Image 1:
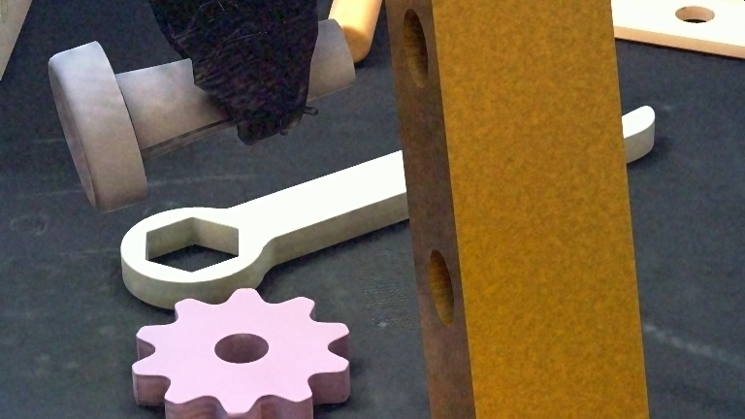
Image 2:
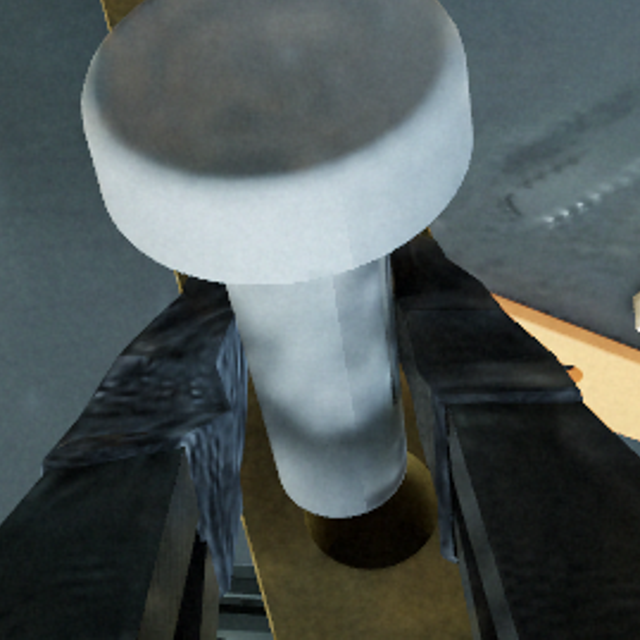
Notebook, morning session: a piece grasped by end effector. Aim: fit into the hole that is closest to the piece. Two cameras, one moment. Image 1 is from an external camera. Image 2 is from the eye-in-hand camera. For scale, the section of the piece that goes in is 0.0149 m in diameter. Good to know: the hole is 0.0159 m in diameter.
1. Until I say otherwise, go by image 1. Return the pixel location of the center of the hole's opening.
(415, 48)

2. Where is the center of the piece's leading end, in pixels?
(343, 51)

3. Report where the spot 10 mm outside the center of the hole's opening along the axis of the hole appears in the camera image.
(367, 55)

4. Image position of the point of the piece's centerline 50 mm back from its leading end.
(100, 127)

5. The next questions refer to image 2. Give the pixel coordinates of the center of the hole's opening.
(371, 504)

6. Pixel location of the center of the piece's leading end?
(343, 464)

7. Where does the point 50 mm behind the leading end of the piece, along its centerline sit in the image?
(278, 110)

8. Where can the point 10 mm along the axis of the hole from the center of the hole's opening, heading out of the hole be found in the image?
(364, 464)

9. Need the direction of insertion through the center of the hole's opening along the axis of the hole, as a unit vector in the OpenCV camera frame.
[0.11, 0.62, 0.78]

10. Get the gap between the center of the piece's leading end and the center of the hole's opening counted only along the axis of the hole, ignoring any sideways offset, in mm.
15.4 mm

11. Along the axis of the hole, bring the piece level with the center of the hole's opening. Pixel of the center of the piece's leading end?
(355, 526)

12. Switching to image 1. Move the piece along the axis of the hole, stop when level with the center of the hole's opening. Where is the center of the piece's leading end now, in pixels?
(418, 39)

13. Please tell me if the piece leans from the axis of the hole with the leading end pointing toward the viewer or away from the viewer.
toward

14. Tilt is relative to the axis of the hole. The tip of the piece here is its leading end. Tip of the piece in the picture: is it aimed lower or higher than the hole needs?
higher

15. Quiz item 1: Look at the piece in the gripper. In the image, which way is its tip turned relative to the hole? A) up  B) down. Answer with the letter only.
A

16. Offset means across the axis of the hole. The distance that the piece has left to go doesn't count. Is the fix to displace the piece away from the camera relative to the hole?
Yes

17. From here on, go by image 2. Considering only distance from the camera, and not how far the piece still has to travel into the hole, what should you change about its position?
Move it farther from the camera

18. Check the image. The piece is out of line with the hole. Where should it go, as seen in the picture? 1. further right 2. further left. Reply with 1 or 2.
1

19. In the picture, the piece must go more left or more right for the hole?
More right
